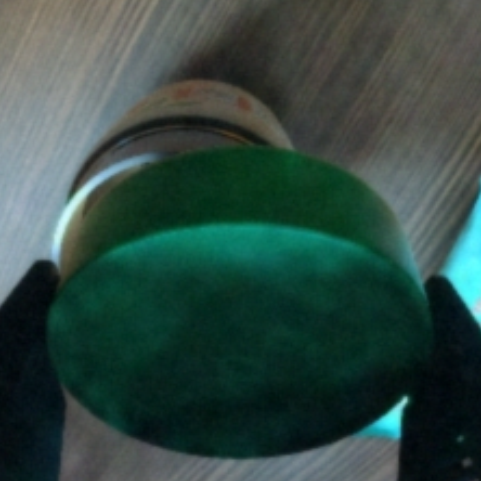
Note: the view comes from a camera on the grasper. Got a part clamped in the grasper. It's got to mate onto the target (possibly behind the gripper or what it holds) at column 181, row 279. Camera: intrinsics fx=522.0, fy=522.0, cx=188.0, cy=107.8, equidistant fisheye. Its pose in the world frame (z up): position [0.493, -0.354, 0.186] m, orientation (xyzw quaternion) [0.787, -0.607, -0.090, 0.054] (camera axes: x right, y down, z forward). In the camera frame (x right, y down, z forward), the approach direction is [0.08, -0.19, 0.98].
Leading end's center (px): (240, 294)
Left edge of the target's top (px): (51, 264)
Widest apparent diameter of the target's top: 264 px
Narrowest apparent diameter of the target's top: 226 px
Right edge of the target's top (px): (314, 286)
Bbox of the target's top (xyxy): [52, 151, 315, 379]
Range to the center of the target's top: 11.7 cm
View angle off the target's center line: 30.4 degrees
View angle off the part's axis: 45.4 degrees
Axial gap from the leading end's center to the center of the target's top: 12 mm
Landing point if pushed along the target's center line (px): (239, 265)
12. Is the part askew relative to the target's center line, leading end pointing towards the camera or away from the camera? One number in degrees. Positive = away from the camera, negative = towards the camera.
-13.8
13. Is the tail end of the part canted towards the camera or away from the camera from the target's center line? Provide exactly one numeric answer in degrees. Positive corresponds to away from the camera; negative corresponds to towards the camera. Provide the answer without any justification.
13.8
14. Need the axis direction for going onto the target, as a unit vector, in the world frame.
[0.00, 0.00, -1.00]
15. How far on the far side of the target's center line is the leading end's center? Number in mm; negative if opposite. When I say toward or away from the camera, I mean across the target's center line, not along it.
-4
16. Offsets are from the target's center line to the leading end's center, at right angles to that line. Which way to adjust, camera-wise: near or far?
Far.
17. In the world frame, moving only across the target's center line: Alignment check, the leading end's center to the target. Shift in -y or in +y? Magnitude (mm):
11 mm +y
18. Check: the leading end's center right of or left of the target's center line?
Right
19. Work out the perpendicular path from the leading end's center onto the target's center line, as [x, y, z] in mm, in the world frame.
[-6.8, 11.4, 0.0]
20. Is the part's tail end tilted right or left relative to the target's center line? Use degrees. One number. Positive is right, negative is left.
0.0
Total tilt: 13.8 degrees
